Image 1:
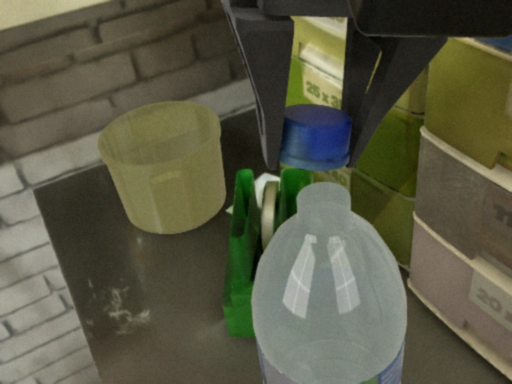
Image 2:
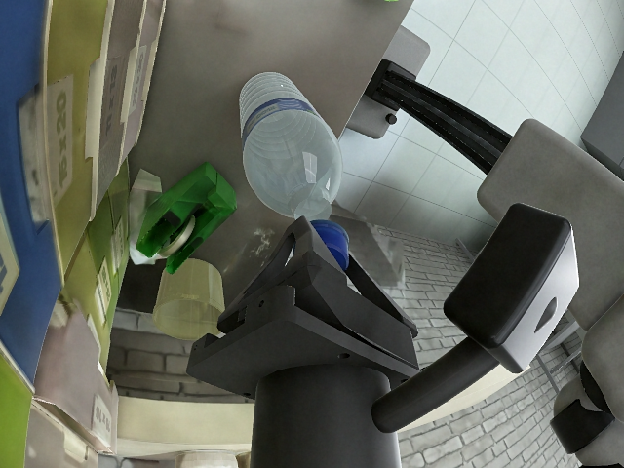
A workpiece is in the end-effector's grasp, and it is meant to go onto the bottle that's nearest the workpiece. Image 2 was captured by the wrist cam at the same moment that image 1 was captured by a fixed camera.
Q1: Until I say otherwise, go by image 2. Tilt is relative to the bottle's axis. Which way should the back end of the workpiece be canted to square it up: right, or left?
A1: It should be canted right.
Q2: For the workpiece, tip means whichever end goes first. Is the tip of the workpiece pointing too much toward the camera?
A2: No
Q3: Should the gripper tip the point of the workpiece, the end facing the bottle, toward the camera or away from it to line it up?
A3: Toward the camera
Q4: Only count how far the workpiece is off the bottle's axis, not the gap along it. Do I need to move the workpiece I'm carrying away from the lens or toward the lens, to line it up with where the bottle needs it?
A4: I need to move it toward the lens.
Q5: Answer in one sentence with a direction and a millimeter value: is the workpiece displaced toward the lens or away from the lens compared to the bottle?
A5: It is displaced 5.6 mm away from the lens.
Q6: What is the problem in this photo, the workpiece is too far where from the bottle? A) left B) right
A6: A
